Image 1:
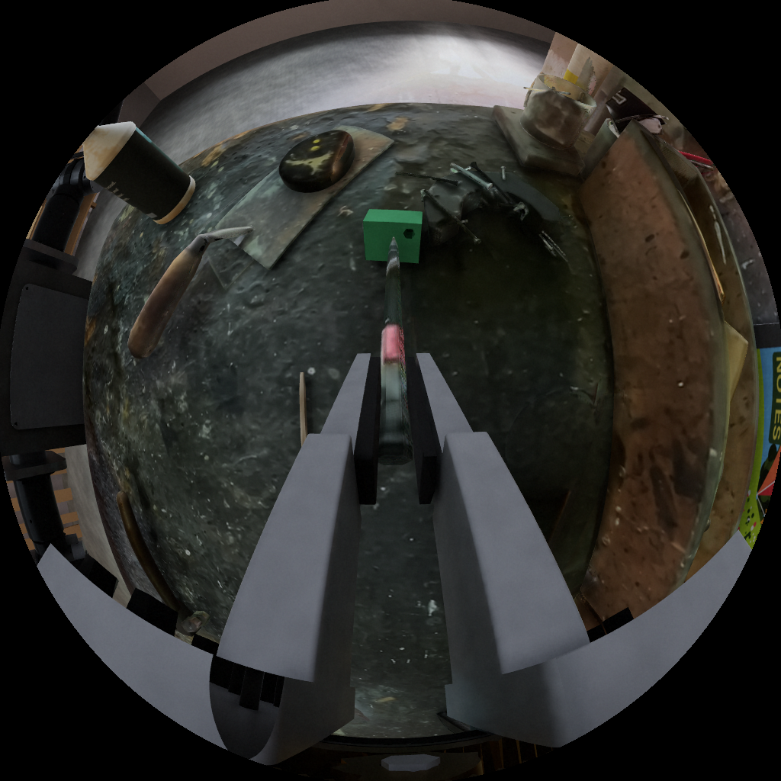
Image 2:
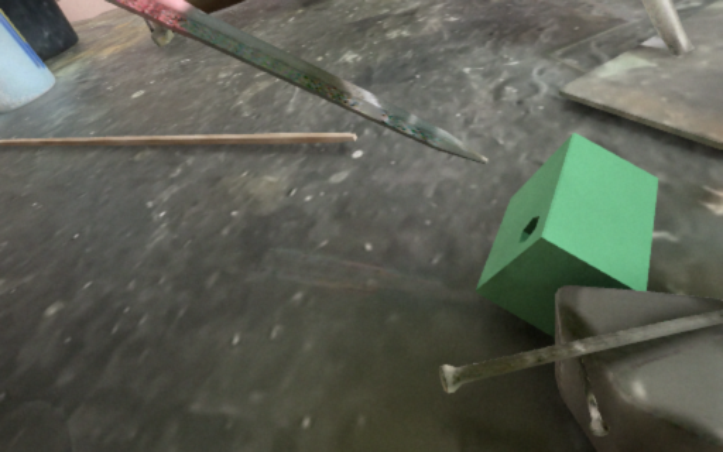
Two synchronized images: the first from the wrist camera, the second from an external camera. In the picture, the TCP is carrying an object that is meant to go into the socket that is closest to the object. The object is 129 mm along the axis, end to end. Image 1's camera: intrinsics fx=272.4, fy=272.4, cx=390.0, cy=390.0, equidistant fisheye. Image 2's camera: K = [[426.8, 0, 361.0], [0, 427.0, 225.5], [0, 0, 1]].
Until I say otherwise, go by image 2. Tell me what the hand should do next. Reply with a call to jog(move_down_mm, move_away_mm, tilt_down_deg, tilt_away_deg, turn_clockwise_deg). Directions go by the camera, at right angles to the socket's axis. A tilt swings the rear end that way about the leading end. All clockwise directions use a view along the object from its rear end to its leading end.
jog(8.8, -3.3, -4, 4, 0)
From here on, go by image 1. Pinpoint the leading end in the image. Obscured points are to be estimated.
(393, 237)
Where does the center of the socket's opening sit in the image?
(409, 233)
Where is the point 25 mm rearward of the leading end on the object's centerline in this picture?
(393, 257)
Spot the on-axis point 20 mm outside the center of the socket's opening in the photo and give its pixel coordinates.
(407, 247)
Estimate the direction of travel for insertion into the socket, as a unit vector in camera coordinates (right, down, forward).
[0.11, -0.84, 0.53]
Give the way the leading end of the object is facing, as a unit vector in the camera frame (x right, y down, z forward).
[0.01, -0.85, 0.53]
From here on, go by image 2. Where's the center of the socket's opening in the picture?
(528, 229)
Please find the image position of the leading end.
(486, 162)
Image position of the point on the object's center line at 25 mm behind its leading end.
(392, 117)
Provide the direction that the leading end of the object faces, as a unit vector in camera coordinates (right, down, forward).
[0.91, 0.43, -0.01]
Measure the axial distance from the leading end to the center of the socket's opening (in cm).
1.6
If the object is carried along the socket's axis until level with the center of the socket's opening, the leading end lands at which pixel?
(546, 195)
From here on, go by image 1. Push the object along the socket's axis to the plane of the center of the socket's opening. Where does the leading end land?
(396, 227)
